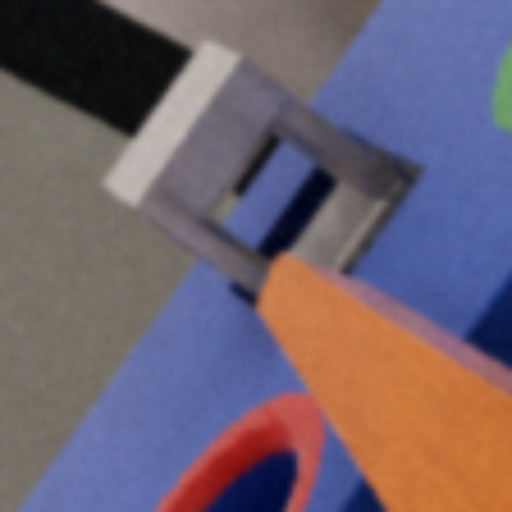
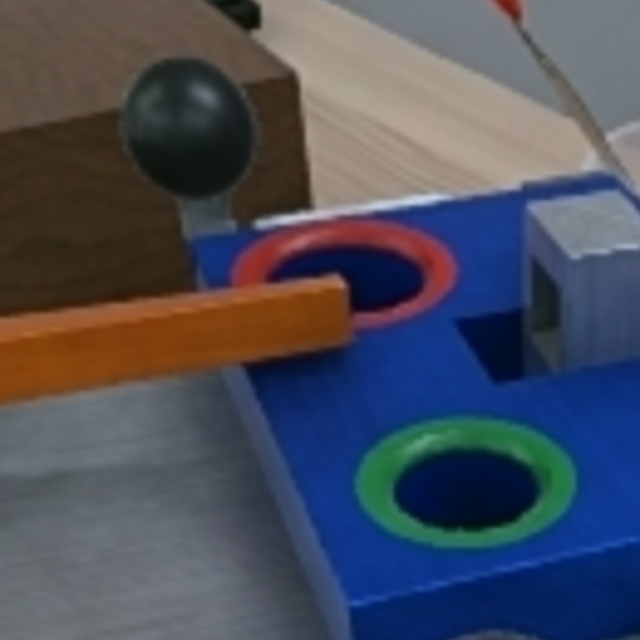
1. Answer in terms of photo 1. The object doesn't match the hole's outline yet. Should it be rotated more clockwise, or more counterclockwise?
It should be rotated more clockwise.
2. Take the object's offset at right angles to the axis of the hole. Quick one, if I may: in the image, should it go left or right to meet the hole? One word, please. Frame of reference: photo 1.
right
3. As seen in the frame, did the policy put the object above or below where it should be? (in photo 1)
Below
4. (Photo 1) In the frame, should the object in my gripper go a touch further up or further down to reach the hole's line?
up
